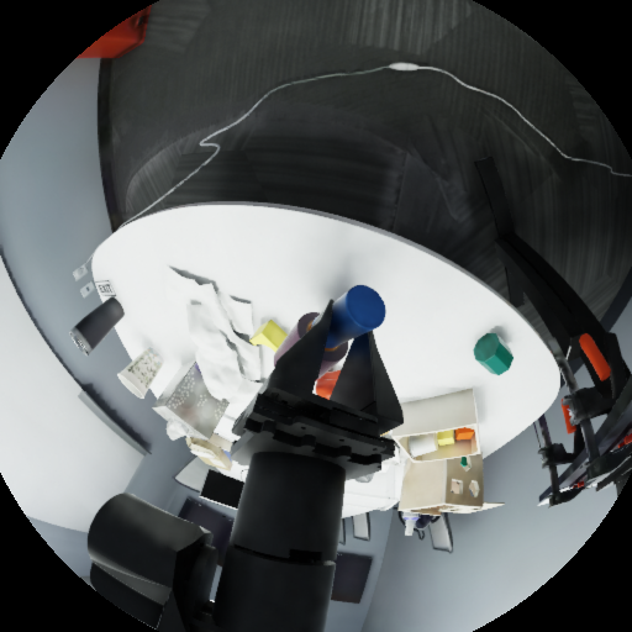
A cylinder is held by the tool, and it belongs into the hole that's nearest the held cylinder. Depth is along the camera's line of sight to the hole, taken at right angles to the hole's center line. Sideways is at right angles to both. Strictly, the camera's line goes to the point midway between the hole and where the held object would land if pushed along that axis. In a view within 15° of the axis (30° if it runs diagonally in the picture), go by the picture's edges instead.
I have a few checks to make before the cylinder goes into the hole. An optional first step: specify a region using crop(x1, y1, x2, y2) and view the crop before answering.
crop(270, 230, 400, 360)
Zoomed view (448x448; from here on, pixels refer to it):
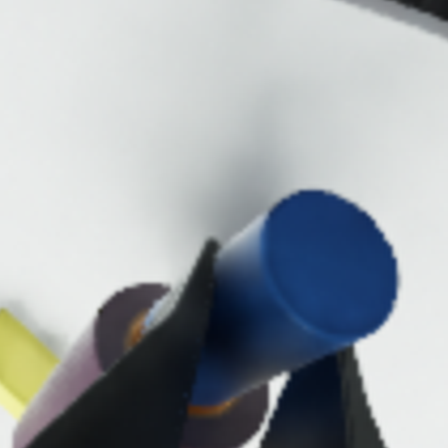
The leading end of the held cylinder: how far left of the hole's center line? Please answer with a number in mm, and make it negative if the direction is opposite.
0.0
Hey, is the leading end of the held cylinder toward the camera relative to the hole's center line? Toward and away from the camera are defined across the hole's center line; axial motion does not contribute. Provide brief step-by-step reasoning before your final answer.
Leading end at [198, 348], hole at [186, 362]
Gap along the axis ≈ 8.3 mm
Pushed straight in, it lands at [181, 367]
Its miss has a component of 7.1 px toward the camera
Scale that way ≈ 2.73 px/mm
Offset = 7.1 / 2.73 = 2.6 mm
So: Yes
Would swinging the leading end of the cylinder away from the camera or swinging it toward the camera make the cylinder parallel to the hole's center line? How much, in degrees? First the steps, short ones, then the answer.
If it were straight, the cylinder would be seen about 49° from end-on
It's seen about 29° from end-on
Its back end leans 49 - 29 = 20° toward the camera, so its leading end points away from the camera
So: Toward, 20 degrees
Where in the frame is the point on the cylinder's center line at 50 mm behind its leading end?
[305, 282]
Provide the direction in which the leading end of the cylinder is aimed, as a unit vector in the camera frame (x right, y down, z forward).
[-0.37, 0.31, 0.88]
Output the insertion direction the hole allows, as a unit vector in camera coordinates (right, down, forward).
[-0.47, 0.60, 0.65]
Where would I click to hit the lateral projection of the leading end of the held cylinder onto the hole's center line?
[203, 343]
